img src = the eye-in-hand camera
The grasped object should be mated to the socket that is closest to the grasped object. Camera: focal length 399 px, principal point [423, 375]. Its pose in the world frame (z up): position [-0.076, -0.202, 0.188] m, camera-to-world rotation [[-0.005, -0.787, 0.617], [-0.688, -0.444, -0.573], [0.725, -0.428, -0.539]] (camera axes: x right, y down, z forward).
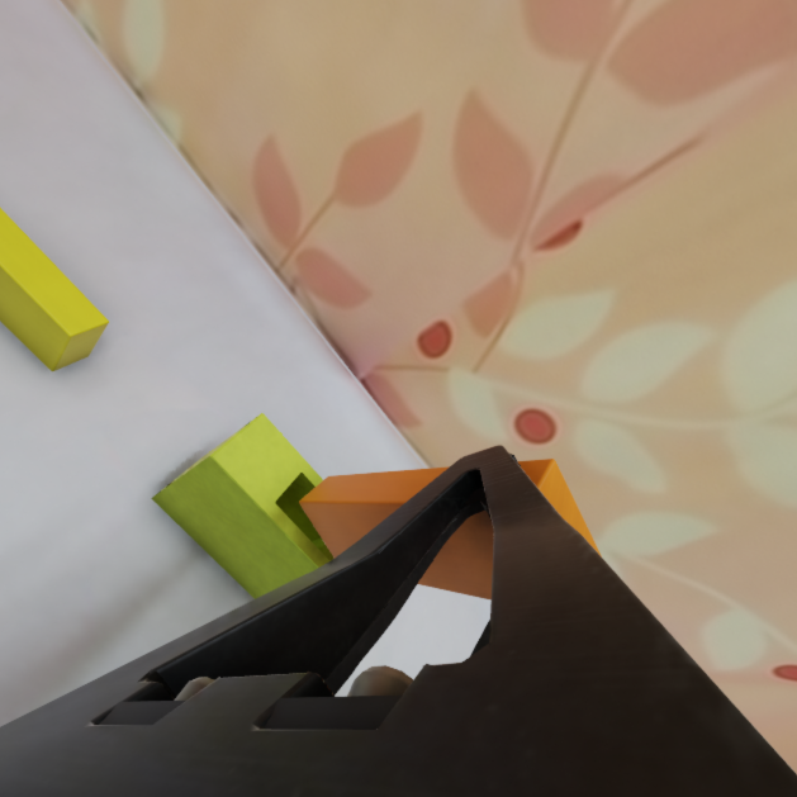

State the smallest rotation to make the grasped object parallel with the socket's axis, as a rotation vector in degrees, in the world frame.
[1, 15, 0]
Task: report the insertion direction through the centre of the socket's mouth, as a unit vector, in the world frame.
[0.00, 0.00, -1.00]
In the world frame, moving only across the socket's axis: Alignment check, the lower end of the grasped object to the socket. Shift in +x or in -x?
+x
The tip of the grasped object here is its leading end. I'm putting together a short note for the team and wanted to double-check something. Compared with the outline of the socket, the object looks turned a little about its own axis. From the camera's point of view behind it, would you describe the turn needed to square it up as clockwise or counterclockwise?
Counterclockwise
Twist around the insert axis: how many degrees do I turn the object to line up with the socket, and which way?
7°, counterclockwise
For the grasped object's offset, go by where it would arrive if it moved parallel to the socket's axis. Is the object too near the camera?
Yes
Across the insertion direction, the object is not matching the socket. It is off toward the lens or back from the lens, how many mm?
Toward the lens, 2.7 mm.
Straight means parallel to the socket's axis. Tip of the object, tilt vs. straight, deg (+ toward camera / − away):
-9°
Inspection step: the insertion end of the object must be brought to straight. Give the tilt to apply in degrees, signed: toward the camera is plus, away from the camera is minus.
9°
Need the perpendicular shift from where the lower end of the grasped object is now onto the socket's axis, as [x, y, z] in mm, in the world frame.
[5.0, -0.1, 0.0]
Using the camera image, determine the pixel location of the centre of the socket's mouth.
[315, 515]
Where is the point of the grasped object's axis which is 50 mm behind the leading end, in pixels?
[434, 528]
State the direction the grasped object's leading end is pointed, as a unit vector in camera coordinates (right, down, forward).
[-0.69, 0.22, 0.69]
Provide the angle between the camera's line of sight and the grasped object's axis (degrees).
32°
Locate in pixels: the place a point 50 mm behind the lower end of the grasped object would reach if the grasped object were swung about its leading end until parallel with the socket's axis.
[440, 480]
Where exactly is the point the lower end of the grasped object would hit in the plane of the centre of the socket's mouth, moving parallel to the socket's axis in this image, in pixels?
[313, 529]
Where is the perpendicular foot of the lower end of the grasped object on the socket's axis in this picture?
[336, 507]
